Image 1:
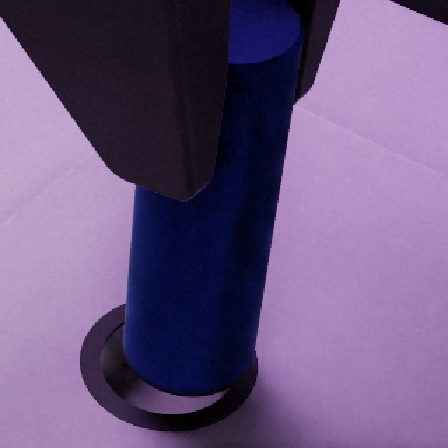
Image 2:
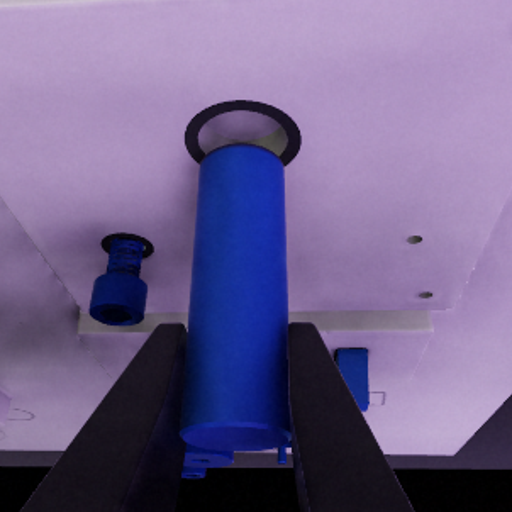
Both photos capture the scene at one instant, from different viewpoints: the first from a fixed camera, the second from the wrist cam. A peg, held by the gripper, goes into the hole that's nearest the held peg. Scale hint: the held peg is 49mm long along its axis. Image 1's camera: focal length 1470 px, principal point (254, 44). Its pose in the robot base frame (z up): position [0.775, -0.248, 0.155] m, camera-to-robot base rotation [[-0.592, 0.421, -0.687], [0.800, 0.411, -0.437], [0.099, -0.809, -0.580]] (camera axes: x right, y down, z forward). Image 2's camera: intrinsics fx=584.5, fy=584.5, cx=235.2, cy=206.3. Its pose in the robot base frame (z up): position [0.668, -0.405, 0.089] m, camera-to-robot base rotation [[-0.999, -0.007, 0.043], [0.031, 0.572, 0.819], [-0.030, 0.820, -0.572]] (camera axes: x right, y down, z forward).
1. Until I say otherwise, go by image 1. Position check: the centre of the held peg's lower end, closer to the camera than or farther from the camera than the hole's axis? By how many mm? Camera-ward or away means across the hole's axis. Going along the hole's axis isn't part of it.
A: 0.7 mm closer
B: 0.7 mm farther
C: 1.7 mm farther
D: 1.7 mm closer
D
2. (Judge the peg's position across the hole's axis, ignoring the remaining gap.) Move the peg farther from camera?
Yes
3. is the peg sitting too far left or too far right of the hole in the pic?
too far right
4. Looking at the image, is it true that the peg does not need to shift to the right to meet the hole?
Yes
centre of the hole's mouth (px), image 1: (169, 360)
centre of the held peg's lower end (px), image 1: (188, 348)
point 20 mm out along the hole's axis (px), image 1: (180, 243)
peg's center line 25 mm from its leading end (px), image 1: (206, 195)
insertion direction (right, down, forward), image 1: [-0.10, 0.81, 0.58]
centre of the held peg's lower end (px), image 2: (241, 168)
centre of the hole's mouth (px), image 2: (242, 142)
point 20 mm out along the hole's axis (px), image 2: (239, 230)
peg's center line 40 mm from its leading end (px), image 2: (237, 376)
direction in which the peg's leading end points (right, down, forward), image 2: [0.02, -0.82, 0.57]
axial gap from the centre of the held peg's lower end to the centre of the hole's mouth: 4.3 mm
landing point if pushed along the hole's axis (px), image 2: (242, 151)
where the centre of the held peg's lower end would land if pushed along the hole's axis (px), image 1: (185, 372)
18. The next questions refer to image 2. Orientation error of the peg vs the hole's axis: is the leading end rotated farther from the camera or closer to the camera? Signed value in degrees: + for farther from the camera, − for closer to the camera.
0
